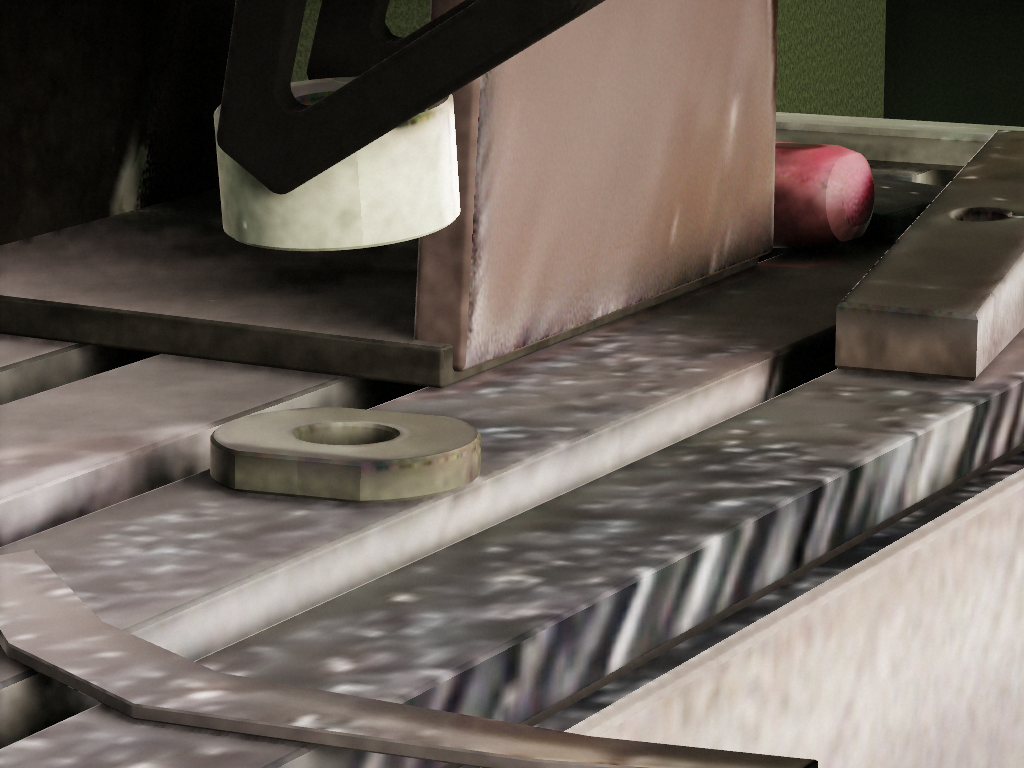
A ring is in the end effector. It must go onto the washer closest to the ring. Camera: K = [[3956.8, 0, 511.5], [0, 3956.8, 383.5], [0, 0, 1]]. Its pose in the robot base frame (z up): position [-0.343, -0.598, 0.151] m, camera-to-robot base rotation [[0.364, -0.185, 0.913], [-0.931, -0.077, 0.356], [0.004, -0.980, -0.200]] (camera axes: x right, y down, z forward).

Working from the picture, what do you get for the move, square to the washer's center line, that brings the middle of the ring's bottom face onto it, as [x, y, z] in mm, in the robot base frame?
[0.3, -0.4, 0.0]
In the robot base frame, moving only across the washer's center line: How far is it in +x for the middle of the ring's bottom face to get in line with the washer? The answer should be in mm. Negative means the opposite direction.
0.3
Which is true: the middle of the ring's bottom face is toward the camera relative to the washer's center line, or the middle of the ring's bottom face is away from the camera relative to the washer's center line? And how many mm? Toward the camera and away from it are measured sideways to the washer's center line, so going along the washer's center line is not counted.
Toward, 0.1 mm
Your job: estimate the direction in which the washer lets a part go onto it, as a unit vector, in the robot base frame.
[0.00, 0.00, -1.00]
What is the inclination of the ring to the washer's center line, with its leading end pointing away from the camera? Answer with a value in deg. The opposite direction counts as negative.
5
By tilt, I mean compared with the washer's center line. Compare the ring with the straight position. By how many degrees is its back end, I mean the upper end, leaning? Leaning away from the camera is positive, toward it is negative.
-5°
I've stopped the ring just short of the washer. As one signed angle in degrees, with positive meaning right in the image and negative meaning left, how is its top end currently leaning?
-4°
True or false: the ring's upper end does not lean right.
true
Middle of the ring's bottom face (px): (342, 221)
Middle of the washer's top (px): (345, 433)
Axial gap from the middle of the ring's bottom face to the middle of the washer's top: 36.7 mm
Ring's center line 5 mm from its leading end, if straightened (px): (342, 191)
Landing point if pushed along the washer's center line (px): (343, 433)
